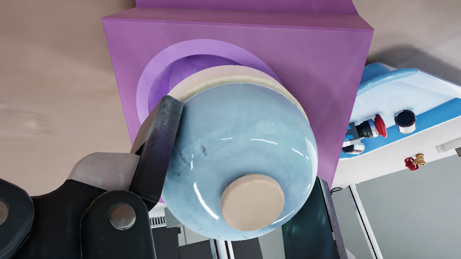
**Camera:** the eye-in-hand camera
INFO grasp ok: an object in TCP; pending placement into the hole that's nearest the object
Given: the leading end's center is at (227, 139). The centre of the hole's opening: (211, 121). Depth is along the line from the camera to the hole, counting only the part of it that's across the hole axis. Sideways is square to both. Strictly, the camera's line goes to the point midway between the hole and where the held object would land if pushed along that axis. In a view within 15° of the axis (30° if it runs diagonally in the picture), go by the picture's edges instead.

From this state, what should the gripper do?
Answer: Tilt the object's back end 17.8° left and 15.8° away from the camera, pivoting on its leading end. Move the object 11 mm left and 5 mm away from the camera. Then slide it straight in.
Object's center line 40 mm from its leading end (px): (249, 196)
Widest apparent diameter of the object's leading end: 150 px
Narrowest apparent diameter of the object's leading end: 131 px
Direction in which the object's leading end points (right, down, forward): [-0.18, -0.42, 0.89]
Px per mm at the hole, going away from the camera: 1.6
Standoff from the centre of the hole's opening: 15 mm
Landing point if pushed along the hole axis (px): (234, 122)
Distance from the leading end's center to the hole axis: 12 mm
